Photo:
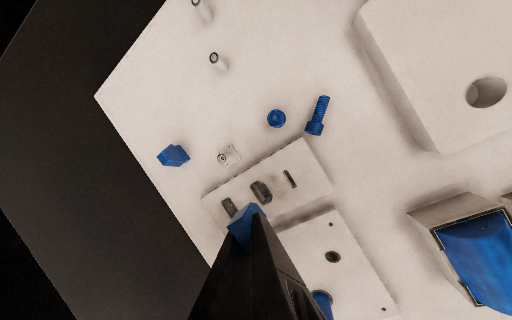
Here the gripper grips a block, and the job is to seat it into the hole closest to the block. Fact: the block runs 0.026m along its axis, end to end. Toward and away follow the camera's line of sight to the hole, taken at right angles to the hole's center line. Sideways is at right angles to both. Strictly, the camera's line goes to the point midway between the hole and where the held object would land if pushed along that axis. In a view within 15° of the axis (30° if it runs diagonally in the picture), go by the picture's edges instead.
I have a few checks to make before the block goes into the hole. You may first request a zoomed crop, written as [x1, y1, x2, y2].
[210, 150, 310, 250]
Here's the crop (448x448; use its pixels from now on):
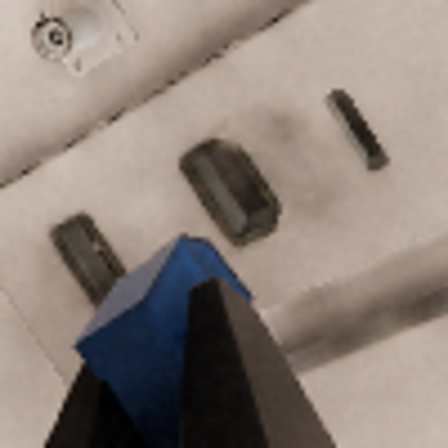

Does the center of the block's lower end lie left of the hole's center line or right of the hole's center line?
Right

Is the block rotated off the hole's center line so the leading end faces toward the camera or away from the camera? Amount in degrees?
1° away
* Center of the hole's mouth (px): [233, 190]
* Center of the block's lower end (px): [209, 281]
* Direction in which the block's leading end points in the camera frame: [0.24, -0.18, 0.95]
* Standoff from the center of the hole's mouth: 31.3 mm
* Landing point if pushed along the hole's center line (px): [245, 197]
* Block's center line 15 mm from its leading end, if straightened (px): [184, 342]
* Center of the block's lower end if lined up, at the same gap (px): [195, 272]
